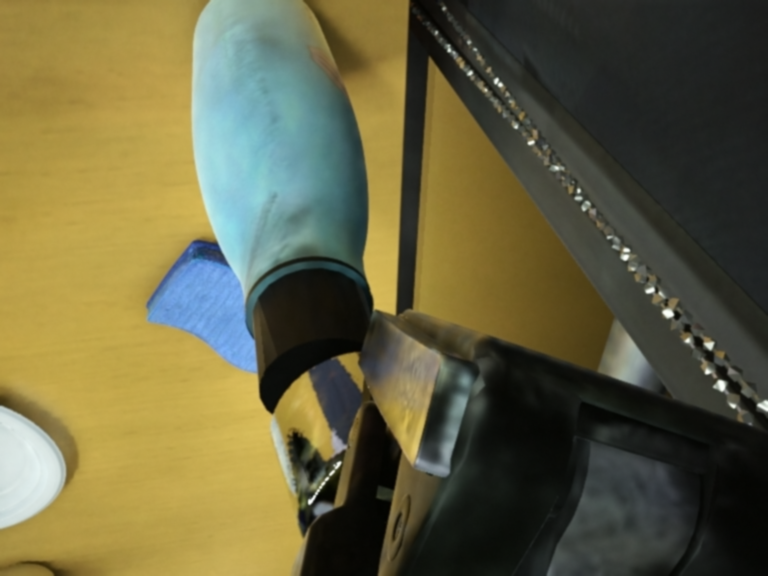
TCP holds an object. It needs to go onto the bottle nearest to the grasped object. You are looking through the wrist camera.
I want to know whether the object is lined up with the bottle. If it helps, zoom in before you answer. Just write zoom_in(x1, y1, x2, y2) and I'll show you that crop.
zoom_in(120, 200, 490, 570)
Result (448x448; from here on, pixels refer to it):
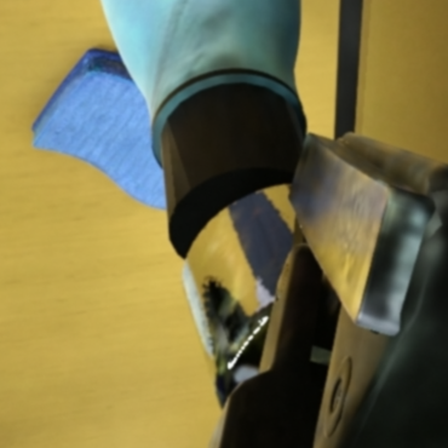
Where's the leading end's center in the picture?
[276, 263]
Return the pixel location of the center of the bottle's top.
[247, 224]
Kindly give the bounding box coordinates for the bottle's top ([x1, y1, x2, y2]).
[168, 167, 323, 276]
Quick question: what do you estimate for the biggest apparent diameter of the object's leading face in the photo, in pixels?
194
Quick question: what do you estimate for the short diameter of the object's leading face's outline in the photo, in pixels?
140
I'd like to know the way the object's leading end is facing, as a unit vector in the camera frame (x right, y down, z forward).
[-0.35, -0.47, 0.81]
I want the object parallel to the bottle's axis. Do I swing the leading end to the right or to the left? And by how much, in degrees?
9° right
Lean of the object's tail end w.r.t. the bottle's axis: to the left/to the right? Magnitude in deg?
9° right
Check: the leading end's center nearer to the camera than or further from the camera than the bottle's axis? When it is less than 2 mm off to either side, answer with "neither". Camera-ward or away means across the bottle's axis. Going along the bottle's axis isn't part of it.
neither
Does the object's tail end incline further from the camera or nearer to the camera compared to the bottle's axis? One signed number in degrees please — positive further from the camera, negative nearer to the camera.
-8
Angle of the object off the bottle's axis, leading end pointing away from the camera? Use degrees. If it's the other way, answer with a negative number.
8
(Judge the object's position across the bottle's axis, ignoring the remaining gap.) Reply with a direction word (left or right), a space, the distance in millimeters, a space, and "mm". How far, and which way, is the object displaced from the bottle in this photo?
right 4.3 mm
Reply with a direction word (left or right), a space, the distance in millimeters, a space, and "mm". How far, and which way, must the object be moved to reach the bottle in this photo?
left 4.3 mm
